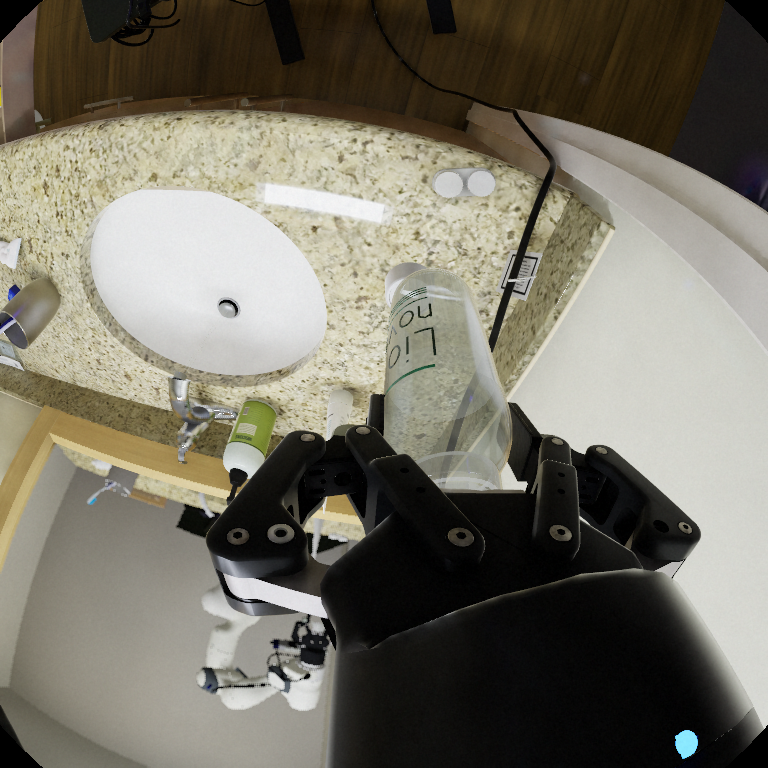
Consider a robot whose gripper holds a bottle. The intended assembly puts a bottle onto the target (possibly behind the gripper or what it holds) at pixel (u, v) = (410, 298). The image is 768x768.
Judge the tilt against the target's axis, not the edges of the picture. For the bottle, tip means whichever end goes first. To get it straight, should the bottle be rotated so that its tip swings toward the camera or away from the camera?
Toward the camera
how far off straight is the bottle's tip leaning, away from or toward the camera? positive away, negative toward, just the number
+2°
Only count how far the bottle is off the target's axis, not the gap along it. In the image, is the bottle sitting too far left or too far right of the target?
Right
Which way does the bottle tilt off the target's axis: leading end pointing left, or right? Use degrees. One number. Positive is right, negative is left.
-1
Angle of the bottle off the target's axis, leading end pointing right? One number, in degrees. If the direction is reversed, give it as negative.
-1
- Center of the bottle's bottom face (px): (432, 303)
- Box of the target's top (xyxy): [386, 277, 433, 317]
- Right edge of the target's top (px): (434, 297)
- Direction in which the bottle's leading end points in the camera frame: [0.04, -0.71, 0.71]
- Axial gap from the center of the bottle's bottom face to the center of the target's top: 5.8 mm
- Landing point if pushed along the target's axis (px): (432, 298)
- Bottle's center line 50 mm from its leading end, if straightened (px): (437, 351)
